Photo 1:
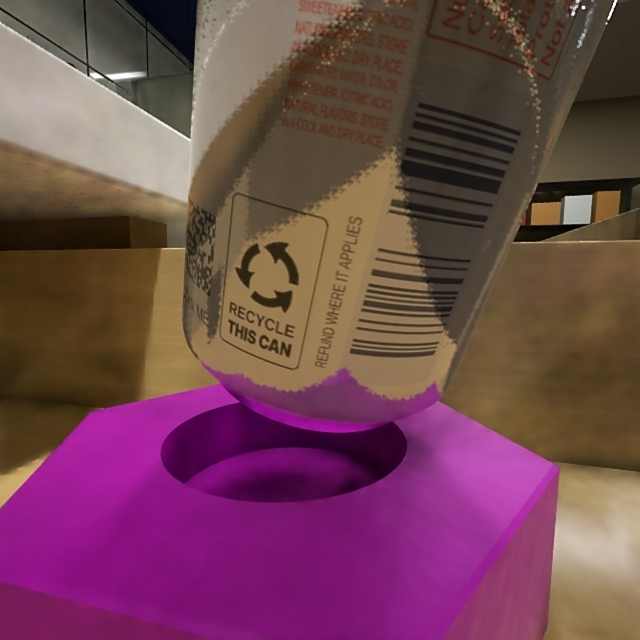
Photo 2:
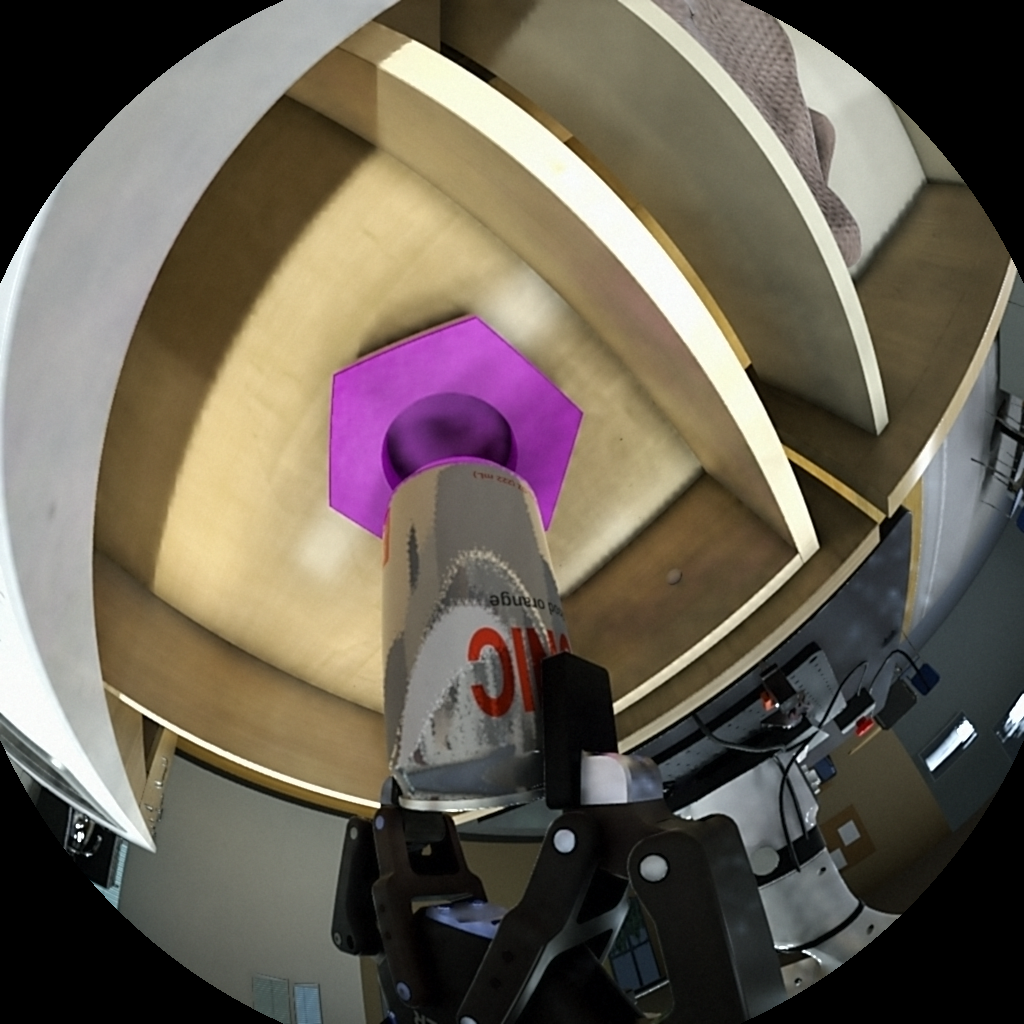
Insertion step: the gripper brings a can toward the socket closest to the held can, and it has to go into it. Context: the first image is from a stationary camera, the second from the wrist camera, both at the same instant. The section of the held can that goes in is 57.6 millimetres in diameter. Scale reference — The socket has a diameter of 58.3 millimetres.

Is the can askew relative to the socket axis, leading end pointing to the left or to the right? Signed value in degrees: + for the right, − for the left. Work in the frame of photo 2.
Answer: -1

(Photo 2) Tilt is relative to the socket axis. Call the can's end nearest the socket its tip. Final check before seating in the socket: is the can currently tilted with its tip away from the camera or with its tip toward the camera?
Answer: It is tilted with its tip 22° toward the camera.

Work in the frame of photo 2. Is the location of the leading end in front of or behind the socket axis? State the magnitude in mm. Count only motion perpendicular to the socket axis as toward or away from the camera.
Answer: 8 mm behind
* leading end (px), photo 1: (314, 361)
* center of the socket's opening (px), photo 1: (287, 433)
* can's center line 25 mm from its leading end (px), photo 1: (338, 257)
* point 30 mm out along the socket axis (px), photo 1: (287, 313)
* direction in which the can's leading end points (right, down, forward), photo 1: [-0.20, 0.88, 0.42]
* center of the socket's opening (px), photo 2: (449, 459)
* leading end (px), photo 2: (459, 498)
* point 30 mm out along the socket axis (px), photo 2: (450, 492)
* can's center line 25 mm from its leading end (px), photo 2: (464, 553)
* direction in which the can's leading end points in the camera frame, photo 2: [-0.15, -0.80, 0.58]
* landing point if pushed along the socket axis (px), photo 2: (458, 476)
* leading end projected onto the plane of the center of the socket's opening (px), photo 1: (313, 443)

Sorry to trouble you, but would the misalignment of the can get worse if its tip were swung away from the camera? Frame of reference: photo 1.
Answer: Yes

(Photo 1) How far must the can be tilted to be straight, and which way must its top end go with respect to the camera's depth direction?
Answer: 20 degrees, top end away from the camera
